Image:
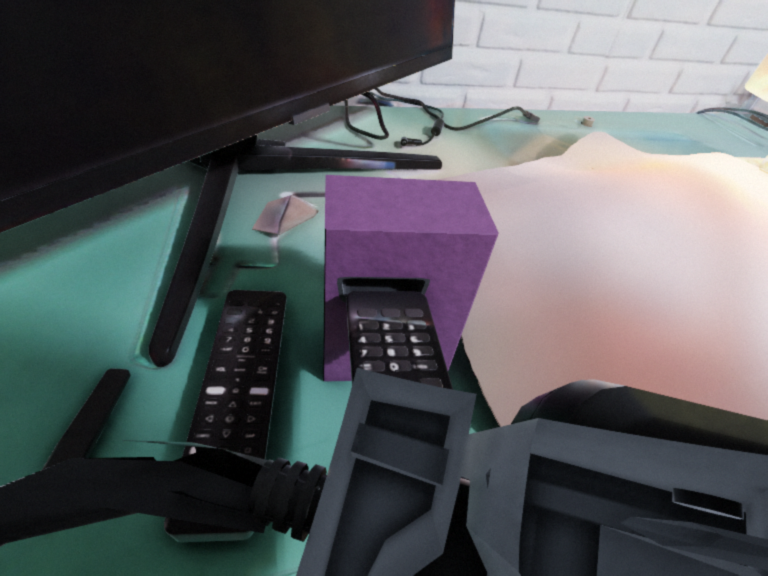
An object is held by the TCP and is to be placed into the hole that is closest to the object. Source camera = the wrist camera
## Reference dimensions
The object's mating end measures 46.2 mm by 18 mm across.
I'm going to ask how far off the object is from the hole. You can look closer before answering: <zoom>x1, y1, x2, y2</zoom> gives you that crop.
<zoom>310, 270, 480, 440</zoom>
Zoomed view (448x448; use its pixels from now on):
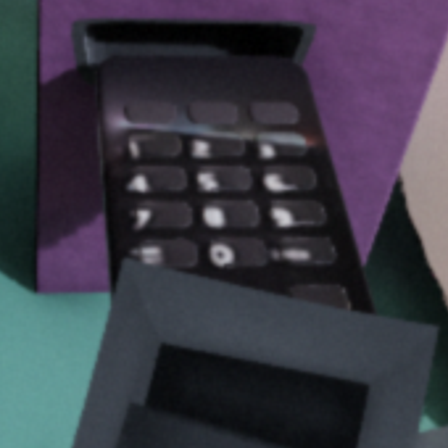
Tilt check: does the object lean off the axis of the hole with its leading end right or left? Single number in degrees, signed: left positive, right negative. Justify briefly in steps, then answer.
Leading end at (196, 80)
30 mm back along its center line: (214, 181)
If it were straight, that would be at (210, 188)
The difference has a component of 4.8 px right
At about 4.98 px/mm, that's 4.8 / 4.98 = 1.0 mm
Its tail end leans asin(1.0 / 30) = 2° that way, so its leading end points left
=> 2
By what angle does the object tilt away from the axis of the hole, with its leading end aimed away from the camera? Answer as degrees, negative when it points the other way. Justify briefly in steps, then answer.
If it were straight, the object would be seen about 47° from end-on
It's seen about 43° from end-on
Its tail end leans 47 - 43 = 4° closer to the camera, so its leading end points farther from the camera
=> 4
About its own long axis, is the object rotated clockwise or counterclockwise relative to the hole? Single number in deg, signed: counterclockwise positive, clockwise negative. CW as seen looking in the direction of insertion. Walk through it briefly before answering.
Across its leading end, its midline runs from (102, 79) to (288, 81)
Matched to the hole, that would run from (102, 81) to (289, 80)
So it's rolled about 1° clockwise
=> -1
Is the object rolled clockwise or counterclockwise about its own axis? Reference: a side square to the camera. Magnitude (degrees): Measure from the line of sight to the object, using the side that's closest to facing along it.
14° clockwise
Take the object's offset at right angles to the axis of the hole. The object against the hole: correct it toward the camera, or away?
toward the camera
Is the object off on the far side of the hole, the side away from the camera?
Yes
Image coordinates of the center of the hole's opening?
(191, 54)
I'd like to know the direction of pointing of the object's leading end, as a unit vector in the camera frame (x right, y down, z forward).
[-0.12, -0.65, 0.75]
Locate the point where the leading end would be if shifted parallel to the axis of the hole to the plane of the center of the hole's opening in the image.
(195, 72)
